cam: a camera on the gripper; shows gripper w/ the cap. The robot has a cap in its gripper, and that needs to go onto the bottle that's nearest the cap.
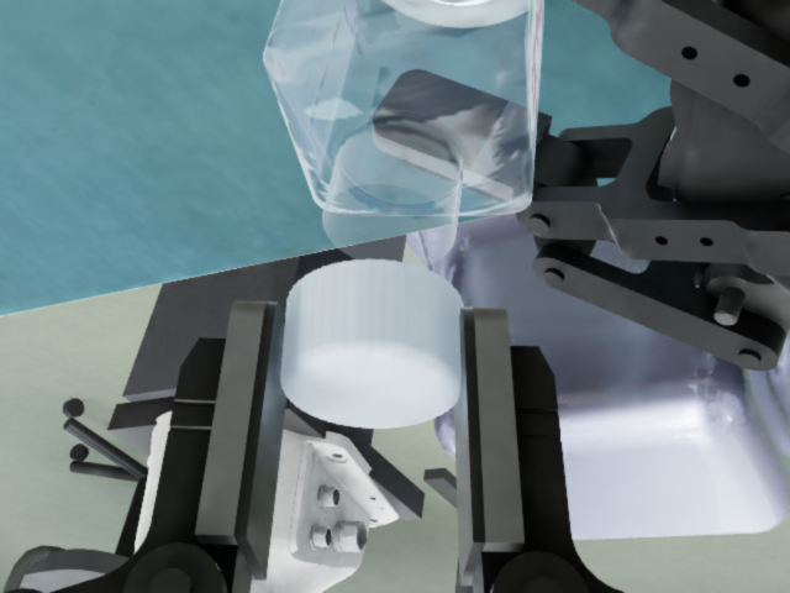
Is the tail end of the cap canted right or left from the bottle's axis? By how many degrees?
7 deg right
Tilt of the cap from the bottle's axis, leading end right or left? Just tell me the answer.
left
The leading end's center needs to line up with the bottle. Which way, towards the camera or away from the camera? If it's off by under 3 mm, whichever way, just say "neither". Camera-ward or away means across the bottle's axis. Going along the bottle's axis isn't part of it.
neither
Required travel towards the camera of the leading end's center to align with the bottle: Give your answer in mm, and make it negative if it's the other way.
-0.4
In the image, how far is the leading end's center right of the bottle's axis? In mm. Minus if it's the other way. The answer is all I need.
0.4
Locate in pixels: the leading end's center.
(375,307)
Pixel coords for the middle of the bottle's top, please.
(400,160)
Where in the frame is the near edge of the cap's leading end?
(385,257)
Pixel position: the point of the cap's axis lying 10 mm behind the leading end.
(373,361)
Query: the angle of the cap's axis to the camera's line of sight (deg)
59
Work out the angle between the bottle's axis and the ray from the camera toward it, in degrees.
47
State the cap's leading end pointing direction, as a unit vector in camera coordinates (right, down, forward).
[0.02, -0.85, 0.53]
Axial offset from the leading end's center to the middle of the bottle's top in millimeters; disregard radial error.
33.8 mm
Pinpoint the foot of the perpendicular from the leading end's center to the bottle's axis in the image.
(372,308)
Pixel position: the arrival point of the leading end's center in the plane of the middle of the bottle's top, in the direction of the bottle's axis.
(403,159)
